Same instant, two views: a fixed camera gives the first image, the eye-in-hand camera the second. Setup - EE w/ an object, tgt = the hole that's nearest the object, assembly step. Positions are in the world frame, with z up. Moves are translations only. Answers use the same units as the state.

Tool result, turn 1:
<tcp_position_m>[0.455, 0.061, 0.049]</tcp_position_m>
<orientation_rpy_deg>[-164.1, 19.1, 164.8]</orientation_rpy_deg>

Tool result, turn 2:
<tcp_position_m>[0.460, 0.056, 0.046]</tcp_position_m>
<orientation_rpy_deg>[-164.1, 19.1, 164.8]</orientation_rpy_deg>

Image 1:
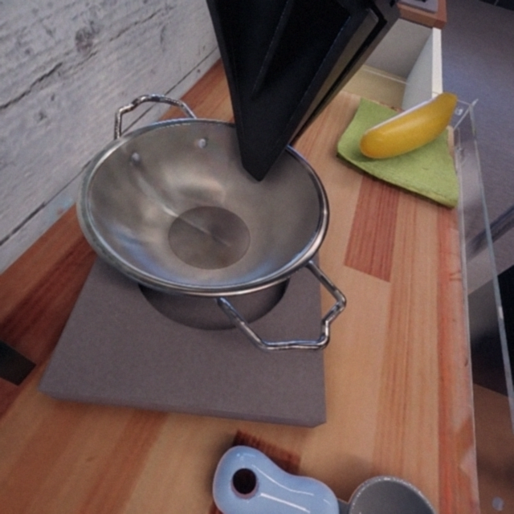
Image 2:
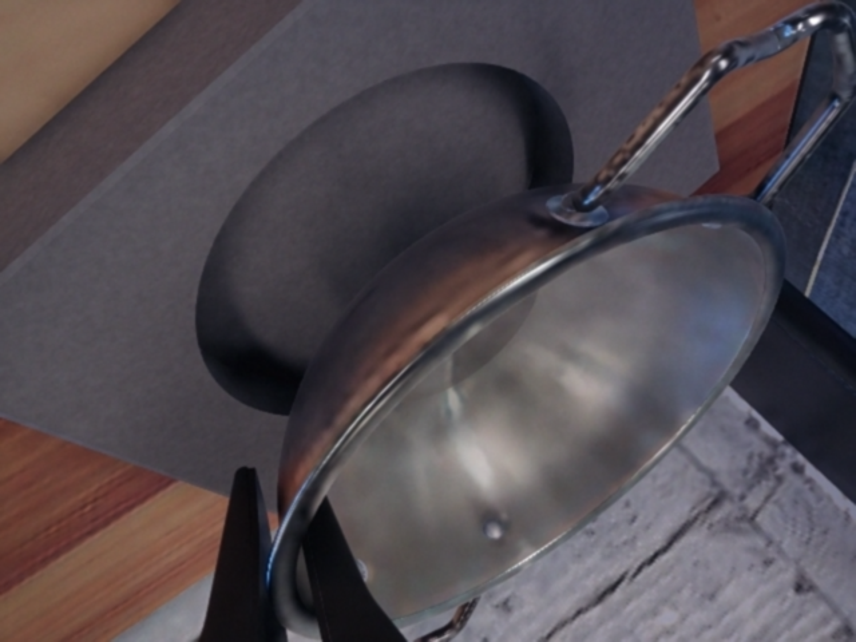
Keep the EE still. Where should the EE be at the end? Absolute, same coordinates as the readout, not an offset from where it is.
[0.460, 0.056, 0.046]
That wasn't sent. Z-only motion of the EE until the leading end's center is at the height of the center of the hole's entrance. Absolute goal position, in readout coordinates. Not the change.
[0.460, 0.056, 0.031]
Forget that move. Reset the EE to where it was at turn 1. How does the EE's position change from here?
[-0.005, 0.005, 0.003]
